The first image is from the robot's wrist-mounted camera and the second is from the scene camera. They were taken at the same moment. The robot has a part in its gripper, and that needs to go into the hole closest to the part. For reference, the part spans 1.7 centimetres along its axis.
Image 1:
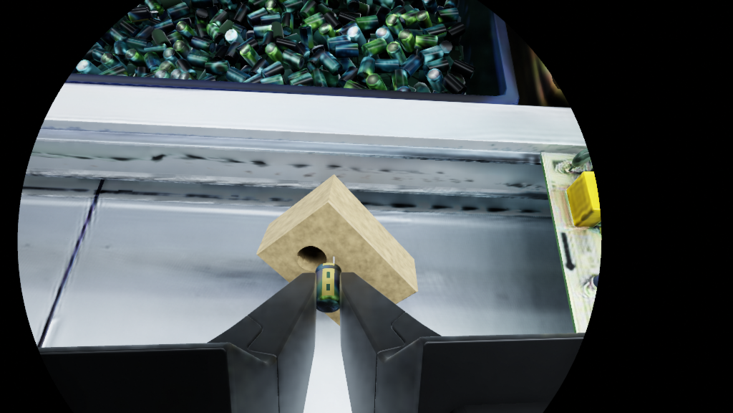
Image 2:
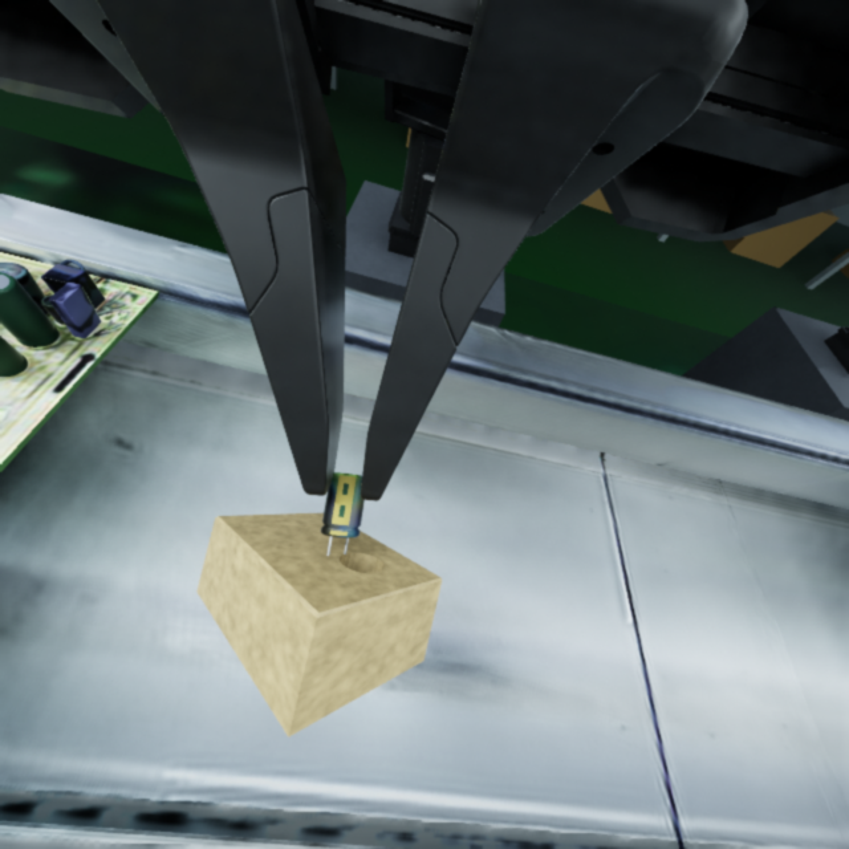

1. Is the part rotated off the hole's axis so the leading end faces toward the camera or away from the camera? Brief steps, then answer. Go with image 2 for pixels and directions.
If it were straight, the part would be seen about 68° from end-on
It's seen about 80° from end-on
Its rear end leans 80 - 68 = 12° away from the camera, so its leading end points toward the camera
=> toward

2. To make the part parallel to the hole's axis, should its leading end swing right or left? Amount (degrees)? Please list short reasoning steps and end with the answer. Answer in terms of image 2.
Leading end at (336, 555)
10 mm back along its center line: (344, 507)
If it were straight, that would be at (347, 509)
The difference has a component of 4.1 px left
At about 4.63 px/mm, that's 4.1 / 4.63 = 0.9 mm
Its rear end leans asin(0.9 / 10) = 5° that way, so its leading end points right
=> left, 5 degrees
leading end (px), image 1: (328, 260)
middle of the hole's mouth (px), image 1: (311, 258)
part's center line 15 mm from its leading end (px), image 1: (328, 298)
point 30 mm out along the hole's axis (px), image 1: (295, 328)
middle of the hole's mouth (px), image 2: (362, 562)
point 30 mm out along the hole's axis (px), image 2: (393, 427)
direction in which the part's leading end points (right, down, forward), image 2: [-0.11, 0.97, -0.22]
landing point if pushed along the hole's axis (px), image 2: (336, 557)
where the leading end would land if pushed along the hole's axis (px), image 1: (328, 259)

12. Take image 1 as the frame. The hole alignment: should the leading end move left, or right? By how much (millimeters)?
left, 5.6 mm
